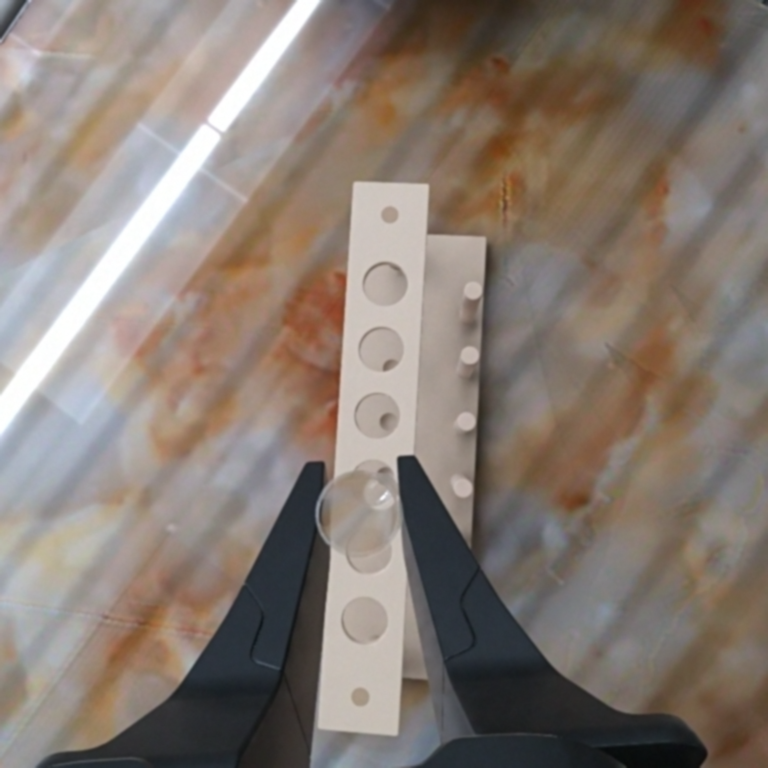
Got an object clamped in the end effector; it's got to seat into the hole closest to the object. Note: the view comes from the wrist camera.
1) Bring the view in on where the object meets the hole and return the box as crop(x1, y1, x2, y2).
crop(310, 430, 440, 560)
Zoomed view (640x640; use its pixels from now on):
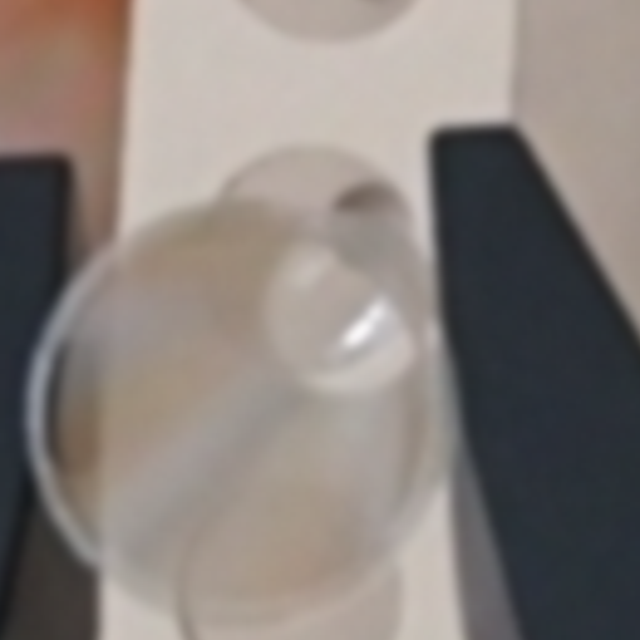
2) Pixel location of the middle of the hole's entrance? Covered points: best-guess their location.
(311, 262)
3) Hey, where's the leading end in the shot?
(347, 307)
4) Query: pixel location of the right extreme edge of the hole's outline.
(425, 262)
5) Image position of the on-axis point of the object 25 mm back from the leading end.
(340, 314)
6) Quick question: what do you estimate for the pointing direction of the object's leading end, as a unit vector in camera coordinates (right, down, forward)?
[0.02, 0.12, 0.99]
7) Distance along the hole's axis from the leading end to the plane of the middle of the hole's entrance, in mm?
Can't tell exactly when looking along the axis: about 0 to 10 mm. A side view would help.
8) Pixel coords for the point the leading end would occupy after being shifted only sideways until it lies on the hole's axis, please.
(309, 263)
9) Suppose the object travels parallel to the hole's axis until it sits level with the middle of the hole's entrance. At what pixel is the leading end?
(350, 305)
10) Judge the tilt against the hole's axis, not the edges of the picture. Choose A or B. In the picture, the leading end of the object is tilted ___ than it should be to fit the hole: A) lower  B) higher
A
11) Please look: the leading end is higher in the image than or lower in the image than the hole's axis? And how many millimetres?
3.7 mm lower
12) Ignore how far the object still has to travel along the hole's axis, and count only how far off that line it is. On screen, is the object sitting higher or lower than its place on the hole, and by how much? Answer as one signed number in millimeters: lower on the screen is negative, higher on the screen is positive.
-3.7 mm
